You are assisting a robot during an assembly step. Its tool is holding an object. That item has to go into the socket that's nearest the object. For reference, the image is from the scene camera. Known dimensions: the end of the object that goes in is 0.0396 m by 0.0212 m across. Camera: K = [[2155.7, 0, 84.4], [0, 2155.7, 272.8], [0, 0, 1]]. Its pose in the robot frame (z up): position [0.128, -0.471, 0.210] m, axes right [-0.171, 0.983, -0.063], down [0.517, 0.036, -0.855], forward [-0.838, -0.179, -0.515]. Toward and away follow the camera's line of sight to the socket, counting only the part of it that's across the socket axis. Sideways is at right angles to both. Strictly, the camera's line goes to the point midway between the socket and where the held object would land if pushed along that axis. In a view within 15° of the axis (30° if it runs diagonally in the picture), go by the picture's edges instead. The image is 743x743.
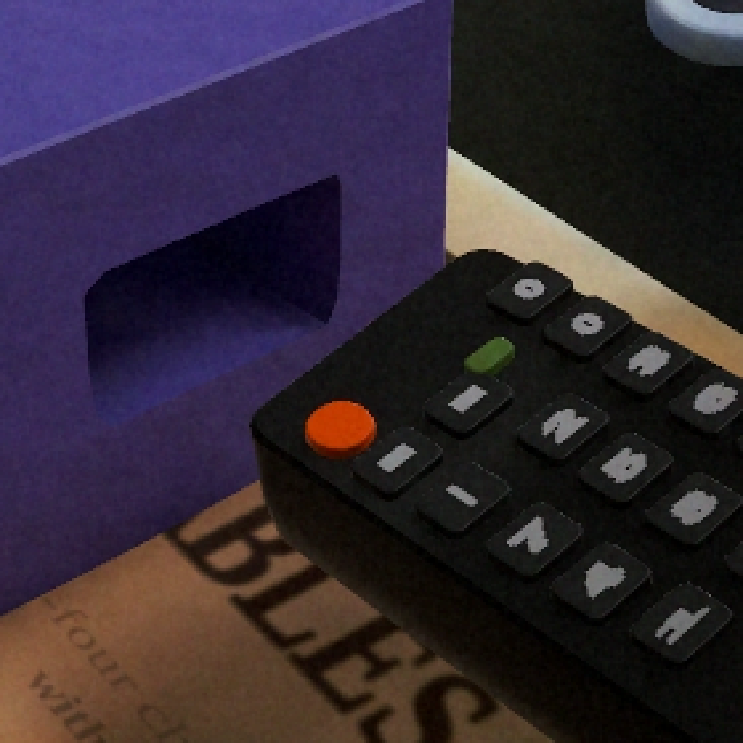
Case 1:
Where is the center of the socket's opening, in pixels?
(219, 301)
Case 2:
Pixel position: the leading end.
(368, 382)
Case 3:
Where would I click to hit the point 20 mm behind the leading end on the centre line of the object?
(500, 466)
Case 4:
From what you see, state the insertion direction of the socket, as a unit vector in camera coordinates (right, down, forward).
[-0.59, -0.38, 0.71]
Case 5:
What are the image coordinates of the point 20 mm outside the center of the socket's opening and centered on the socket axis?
(327, 367)
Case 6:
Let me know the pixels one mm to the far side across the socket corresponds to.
5.4
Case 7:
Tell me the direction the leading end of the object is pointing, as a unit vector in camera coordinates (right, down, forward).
[-0.62, -0.42, 0.66]
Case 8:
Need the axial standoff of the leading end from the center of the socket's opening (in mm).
29
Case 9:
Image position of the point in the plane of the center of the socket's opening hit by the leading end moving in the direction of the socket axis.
(209, 285)
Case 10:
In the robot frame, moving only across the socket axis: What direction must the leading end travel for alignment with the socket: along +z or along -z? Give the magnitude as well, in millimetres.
3 mm -z
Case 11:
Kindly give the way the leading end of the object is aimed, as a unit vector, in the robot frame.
[-0.66, -0.75, 0.06]
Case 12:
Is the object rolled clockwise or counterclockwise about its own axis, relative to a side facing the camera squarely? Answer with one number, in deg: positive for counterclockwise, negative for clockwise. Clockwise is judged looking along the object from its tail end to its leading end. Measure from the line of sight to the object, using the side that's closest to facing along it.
-33
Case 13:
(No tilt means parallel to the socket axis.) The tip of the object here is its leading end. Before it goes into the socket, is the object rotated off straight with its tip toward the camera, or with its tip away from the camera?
It's rotated with its tip toward the camera.
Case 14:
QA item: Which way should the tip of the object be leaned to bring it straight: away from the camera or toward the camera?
The tip should be leaned 4° away from the camera.
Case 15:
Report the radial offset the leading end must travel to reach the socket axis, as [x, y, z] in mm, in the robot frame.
[-1.1, 1.0, -2.9]
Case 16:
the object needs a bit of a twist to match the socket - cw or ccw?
cw
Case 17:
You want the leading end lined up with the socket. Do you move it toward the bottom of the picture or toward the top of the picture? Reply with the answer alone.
Down
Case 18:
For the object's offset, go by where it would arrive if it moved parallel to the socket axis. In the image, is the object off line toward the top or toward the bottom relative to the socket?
Toward the top
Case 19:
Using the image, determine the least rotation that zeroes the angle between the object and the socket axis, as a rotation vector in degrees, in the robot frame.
[2, -2, -2]
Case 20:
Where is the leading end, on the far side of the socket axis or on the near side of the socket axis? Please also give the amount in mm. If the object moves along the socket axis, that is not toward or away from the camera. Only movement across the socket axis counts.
3 mm to the near side
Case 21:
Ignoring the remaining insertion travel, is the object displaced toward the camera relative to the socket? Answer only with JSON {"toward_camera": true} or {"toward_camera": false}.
{"toward_camera": true}
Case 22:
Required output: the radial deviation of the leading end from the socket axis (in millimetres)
3
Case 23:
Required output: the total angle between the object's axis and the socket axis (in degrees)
4
